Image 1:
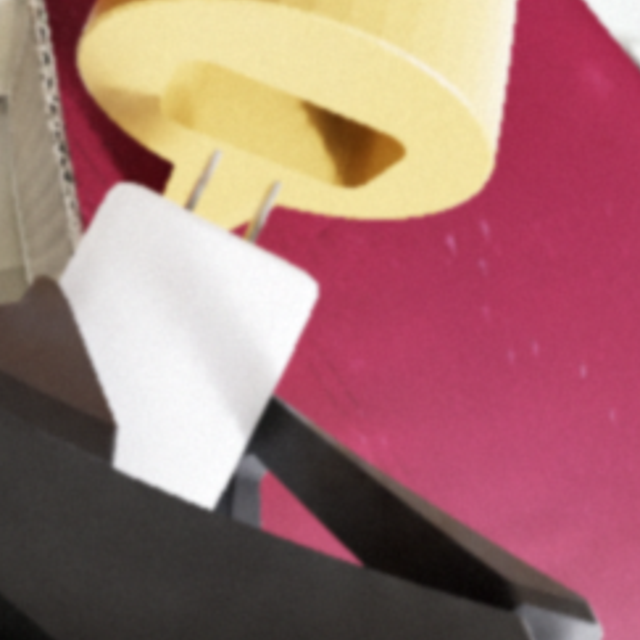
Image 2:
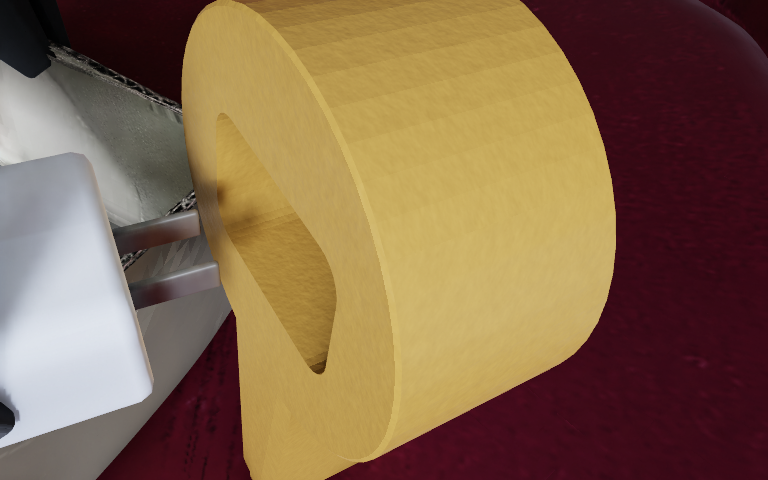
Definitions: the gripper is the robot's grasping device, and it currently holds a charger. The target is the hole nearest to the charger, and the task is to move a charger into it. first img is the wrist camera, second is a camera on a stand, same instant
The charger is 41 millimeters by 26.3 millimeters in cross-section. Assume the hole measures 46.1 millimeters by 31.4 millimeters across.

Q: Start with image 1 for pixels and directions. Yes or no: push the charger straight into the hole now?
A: No. Swing the charger's tail end 7° to the right and 2° nearer to the camera, pivoting on its leading end. Shift the charger 3.7 mm to the right. Then slide it straight in.
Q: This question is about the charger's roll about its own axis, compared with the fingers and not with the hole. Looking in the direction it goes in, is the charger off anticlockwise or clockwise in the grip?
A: anticlockwise
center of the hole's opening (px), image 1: (278, 130)
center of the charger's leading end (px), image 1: (246, 168)
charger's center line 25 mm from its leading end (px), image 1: (187, 287)
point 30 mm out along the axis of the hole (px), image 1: (231, 275)
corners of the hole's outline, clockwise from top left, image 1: (184, 50), (419, 147), (352, 193), (153, 114)
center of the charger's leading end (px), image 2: (209, 246)
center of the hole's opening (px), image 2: (268, 242)
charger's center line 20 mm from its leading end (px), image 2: (91, 277)
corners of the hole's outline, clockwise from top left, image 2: (215, 97), (341, 277), (321, 389), (217, 218)
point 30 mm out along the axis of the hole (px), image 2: (98, 298)
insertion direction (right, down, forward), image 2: [0.84, -0.30, 0.46]
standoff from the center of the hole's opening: 9.6 mm
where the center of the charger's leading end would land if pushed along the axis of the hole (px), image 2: (259, 230)
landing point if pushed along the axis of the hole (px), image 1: (260, 123)
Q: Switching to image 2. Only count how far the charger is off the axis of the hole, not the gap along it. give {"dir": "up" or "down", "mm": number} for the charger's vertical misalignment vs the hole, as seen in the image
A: {"dir": "up", "mm": 2.6}
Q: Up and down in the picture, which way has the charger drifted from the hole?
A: Up
